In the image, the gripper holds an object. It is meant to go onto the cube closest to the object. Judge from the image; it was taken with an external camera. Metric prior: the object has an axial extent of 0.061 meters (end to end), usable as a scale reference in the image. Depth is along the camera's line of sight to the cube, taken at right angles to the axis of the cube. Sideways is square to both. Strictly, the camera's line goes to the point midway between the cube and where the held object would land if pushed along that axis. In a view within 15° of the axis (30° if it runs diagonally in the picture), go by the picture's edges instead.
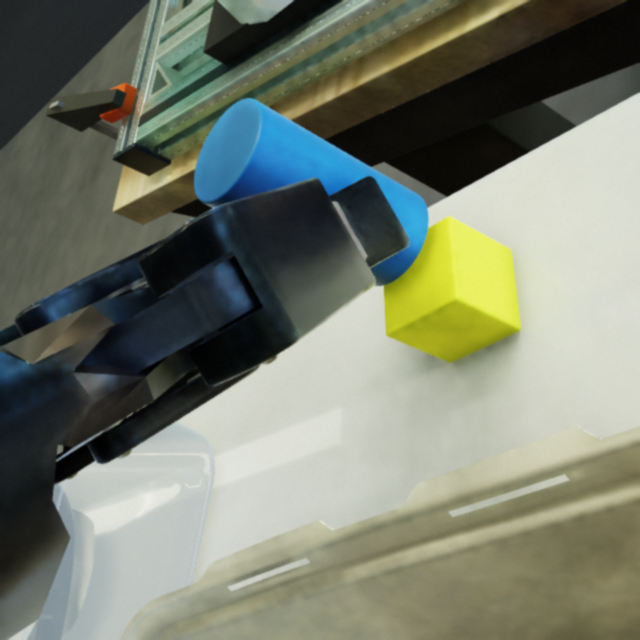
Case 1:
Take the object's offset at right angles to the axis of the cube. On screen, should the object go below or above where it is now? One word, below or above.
below
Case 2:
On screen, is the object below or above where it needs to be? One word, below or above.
above
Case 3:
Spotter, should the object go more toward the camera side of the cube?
Yes
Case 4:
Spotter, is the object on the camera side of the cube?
No
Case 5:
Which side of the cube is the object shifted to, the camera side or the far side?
The far side, 14 mm.
